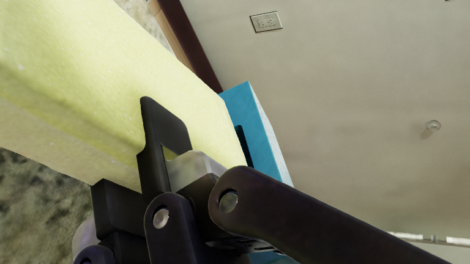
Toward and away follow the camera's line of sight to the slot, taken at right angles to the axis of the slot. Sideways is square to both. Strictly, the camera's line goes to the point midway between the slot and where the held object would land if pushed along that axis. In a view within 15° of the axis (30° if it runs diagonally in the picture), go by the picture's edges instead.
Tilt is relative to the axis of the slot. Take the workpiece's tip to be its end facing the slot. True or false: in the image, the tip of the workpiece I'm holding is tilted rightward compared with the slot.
True
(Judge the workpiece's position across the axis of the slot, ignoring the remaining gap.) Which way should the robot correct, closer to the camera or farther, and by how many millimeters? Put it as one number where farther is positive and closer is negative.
+1 mm
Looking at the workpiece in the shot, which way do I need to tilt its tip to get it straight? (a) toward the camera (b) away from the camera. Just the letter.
a
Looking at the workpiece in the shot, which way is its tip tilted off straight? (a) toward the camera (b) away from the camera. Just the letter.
b
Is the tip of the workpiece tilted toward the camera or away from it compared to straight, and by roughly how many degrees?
Away from the camera, 9°
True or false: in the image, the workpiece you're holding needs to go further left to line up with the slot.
True
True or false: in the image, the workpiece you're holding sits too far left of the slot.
False
